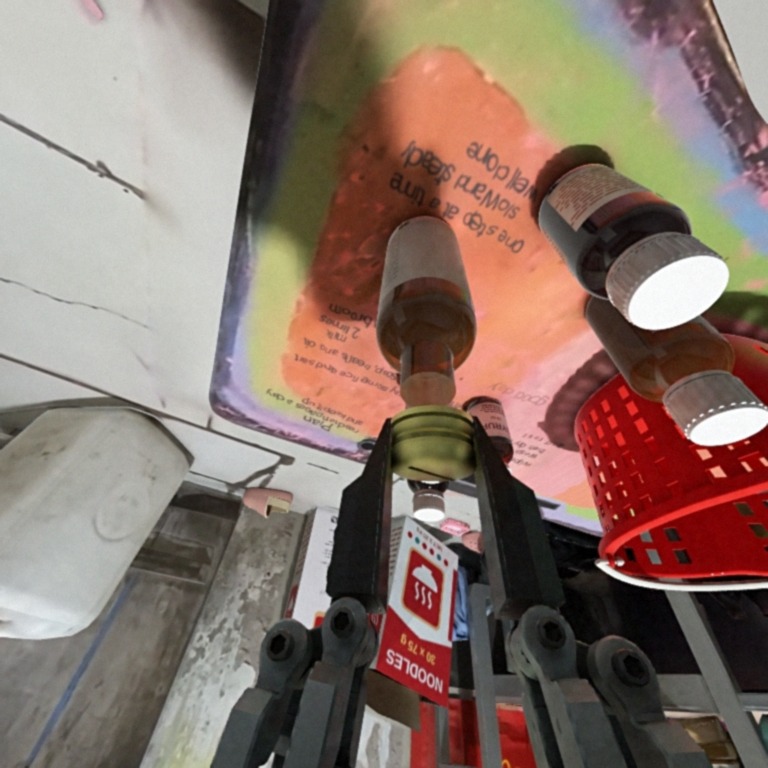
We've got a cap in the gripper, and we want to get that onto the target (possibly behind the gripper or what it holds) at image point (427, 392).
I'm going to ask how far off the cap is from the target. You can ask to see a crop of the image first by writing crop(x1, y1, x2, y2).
crop(380, 330, 540, 490)
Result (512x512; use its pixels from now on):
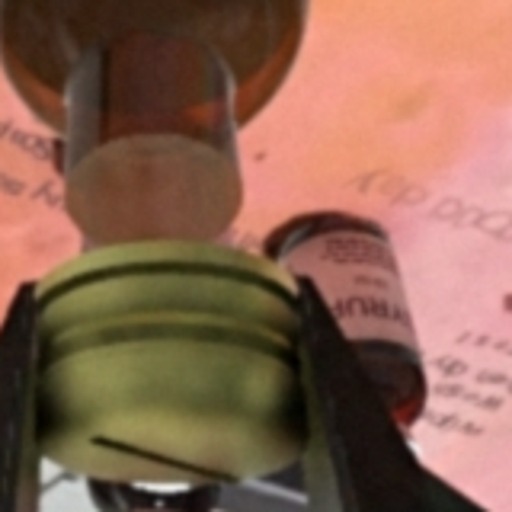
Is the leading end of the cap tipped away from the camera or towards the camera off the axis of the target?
Towards
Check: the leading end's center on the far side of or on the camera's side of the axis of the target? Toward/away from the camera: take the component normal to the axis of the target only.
Far side
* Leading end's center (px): [164, 295]
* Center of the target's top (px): [152, 198]
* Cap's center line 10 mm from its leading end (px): [166, 378]
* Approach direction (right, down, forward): [0.07, -0.71, 0.70]
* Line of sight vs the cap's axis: 66°
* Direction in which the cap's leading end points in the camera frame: [0.04, -0.86, 0.51]
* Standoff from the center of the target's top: 14 mm
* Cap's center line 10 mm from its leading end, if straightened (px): [167, 367]
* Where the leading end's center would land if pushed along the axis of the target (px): [160, 206]
